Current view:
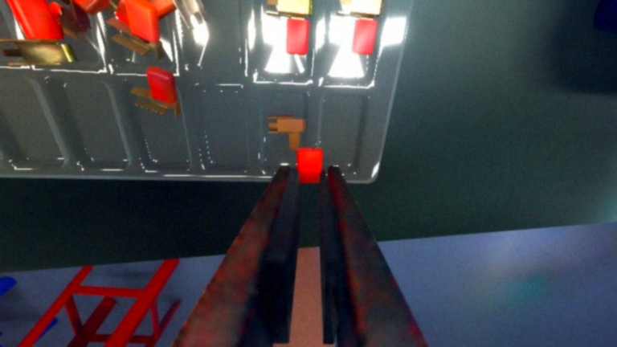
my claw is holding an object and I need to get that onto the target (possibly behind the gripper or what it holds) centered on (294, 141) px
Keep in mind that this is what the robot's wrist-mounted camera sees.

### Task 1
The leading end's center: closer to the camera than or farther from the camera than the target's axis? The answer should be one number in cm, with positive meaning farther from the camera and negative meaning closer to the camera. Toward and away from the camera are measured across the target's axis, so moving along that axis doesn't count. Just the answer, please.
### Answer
0.06
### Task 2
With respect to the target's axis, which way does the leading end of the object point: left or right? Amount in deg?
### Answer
5.6° right
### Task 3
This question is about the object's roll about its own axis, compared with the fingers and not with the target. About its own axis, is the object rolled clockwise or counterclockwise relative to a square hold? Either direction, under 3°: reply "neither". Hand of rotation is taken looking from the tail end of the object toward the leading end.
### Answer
neither
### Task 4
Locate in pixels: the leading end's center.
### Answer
(309, 163)
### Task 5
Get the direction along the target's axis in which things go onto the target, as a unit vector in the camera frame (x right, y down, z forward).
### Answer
[-0.08, -0.42, 0.90]
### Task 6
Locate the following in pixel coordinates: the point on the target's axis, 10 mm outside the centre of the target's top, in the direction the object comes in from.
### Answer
(294, 148)
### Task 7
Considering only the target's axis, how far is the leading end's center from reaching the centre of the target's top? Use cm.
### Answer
2.61 cm
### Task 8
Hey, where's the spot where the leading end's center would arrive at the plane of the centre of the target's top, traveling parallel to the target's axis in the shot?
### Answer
(304, 141)
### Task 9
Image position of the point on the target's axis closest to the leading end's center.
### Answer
(296, 163)
